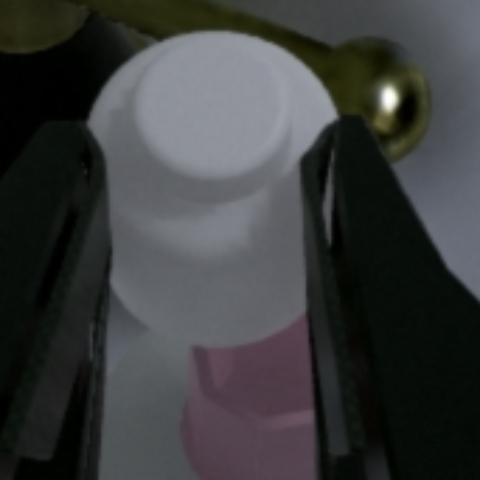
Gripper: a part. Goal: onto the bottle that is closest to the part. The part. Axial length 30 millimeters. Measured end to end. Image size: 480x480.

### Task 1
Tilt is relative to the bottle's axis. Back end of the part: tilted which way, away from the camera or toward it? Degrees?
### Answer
Toward the camera, 7°

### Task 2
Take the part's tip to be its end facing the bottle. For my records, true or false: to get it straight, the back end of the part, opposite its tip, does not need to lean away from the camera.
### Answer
False

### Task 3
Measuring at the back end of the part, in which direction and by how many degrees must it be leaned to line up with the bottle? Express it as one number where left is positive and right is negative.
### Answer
-2°

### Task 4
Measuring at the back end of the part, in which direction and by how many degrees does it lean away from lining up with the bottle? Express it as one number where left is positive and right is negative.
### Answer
+2°

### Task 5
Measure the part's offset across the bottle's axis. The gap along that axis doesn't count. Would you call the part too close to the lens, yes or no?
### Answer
No

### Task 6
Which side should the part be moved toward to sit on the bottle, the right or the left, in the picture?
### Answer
right

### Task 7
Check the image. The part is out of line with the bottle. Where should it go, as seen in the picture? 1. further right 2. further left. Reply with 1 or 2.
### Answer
1
